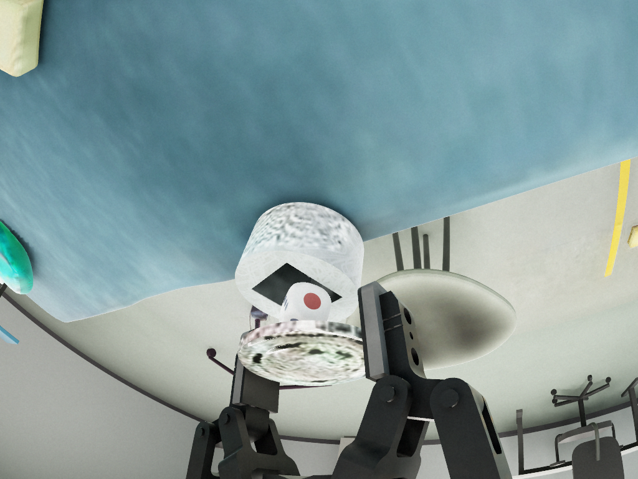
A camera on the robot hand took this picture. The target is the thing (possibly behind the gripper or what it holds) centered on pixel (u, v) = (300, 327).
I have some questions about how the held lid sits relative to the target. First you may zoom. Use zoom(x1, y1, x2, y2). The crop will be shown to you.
zoom(220, 240, 440, 460)
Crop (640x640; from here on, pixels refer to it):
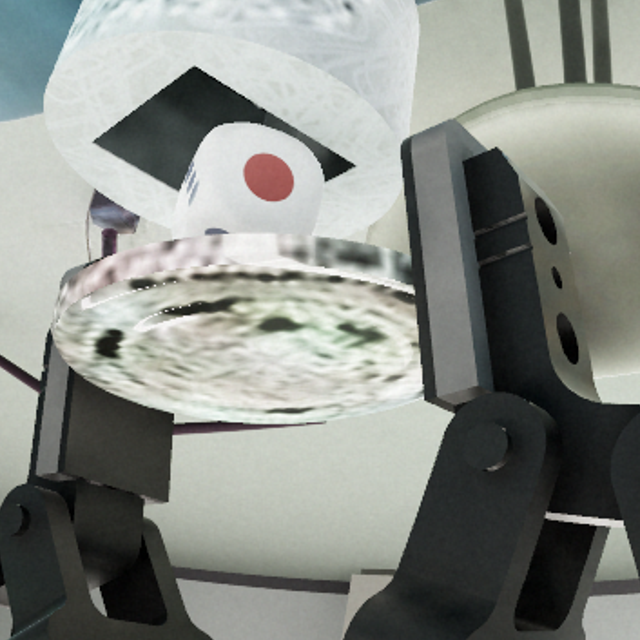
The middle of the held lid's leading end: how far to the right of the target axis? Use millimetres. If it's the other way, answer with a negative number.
6.8
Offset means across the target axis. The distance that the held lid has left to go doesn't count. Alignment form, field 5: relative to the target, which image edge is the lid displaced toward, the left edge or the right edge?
Right edge
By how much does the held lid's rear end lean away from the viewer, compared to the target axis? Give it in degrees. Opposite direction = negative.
-1
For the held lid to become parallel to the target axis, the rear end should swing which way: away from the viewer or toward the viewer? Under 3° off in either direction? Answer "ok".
ok
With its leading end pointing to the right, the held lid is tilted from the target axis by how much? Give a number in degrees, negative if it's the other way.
-9
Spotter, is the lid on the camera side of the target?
No
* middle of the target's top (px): [234, 254]
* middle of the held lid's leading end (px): [267, 336]
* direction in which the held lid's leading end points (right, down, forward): [0.00, -0.72, 0.69]
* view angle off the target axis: 63°
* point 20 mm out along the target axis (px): [204, 385]
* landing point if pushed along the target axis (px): [278, 280]
